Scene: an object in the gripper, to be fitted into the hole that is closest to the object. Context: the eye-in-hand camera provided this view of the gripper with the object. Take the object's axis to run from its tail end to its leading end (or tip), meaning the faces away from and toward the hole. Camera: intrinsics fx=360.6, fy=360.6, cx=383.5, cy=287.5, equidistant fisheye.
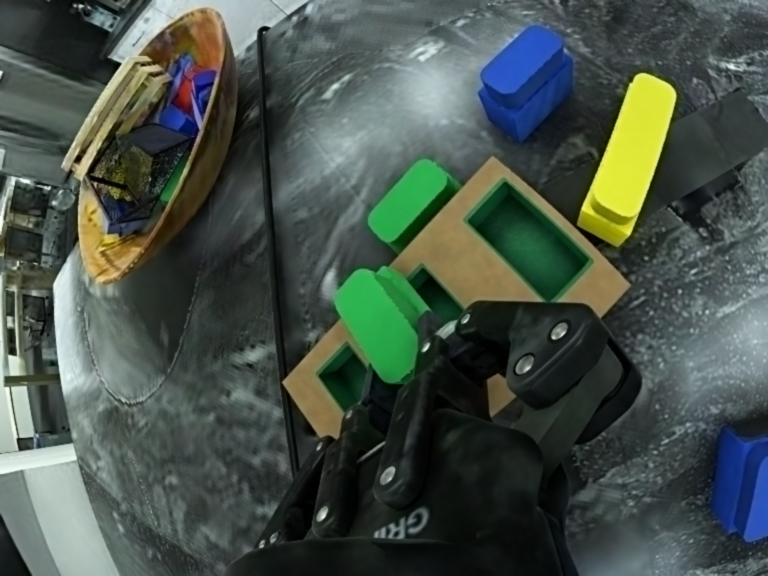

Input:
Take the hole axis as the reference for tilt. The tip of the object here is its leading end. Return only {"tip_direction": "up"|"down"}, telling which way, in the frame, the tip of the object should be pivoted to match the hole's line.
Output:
{"tip_direction": "up"}

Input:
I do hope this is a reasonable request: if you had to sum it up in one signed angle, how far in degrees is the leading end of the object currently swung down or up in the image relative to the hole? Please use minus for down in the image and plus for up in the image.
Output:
-9°

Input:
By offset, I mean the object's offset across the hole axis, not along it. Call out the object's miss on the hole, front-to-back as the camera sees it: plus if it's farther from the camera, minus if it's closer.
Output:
+12.9 mm

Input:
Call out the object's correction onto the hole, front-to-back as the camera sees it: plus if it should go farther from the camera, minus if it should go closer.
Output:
-12.9 mm

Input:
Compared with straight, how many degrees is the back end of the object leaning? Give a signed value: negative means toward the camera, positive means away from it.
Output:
+7°

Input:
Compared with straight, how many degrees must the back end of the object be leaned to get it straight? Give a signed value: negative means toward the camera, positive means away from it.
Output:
-7°
